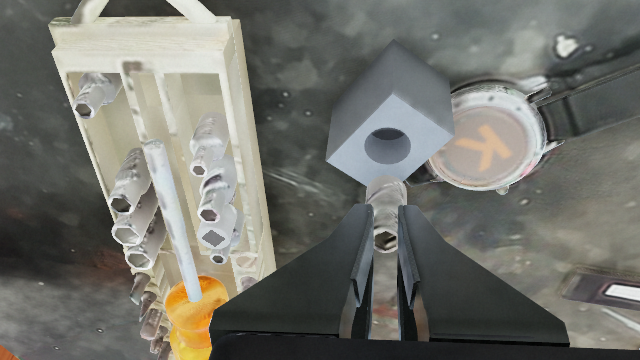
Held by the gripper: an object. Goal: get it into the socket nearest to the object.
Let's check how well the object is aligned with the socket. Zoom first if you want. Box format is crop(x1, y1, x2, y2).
crop(290, 120, 480, 310)
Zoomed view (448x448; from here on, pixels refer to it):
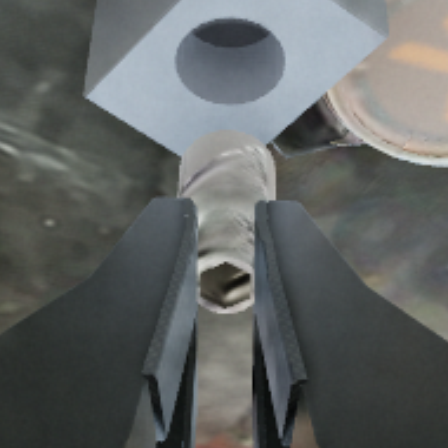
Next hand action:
Tilt the object's back end 9.7° farther from the camera, pivoting on its leading end. Shift the object 3.0 mm closer to the camera. Then push it straight in.
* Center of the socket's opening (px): [229, 62]
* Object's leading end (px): [227, 168]
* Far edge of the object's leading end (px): [226, 208]
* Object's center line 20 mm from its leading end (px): [225, 260]
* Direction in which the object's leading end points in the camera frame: [0.10, -0.51, 0.85]
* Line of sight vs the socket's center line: 37.5°
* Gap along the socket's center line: 18.2 mm
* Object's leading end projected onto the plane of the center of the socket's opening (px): [229, 79]
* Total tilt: 9.7°
